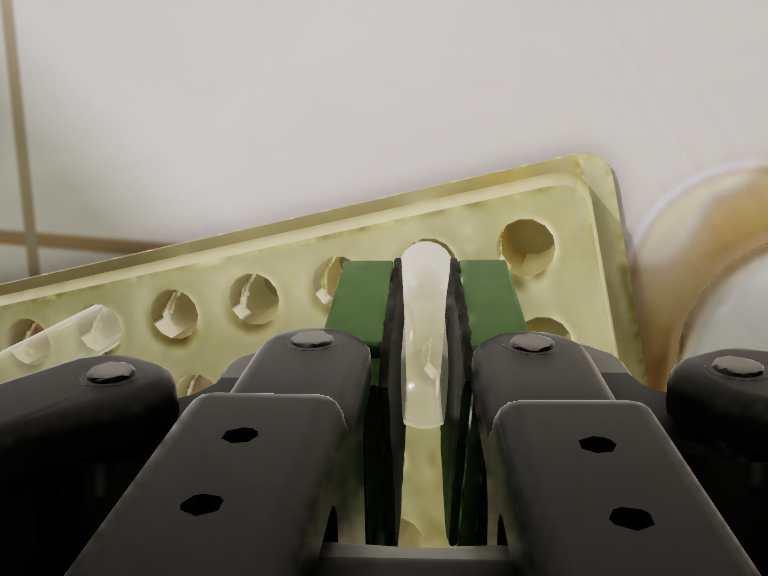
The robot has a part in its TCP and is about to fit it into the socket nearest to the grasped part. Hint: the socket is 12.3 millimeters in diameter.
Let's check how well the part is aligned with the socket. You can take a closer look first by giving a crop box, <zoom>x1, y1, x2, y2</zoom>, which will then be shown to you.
<zoom>310, 150, 500, 340</zoom>
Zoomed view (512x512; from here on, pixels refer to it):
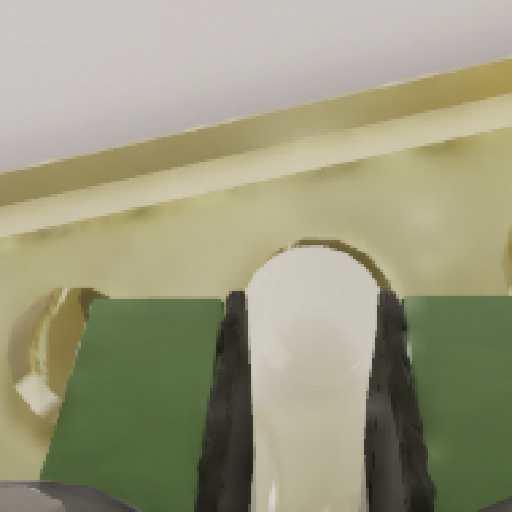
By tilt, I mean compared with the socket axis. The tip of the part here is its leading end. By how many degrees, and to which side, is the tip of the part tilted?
11° to the left
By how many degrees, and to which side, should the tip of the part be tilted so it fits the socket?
11° to the right
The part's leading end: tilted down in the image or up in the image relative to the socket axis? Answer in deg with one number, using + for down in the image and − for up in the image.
0
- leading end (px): (312, 314)
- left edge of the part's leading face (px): (240, 314)
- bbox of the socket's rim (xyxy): [246, 238, 396, 385]
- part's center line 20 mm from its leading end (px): (311, 385)
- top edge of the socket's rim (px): (322, 236)
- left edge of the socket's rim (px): (245, 308)
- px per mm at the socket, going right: 12.3
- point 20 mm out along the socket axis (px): (268, 377)
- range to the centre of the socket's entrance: 18.4 cm
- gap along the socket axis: 3.6 mm
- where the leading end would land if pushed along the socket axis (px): (321, 304)
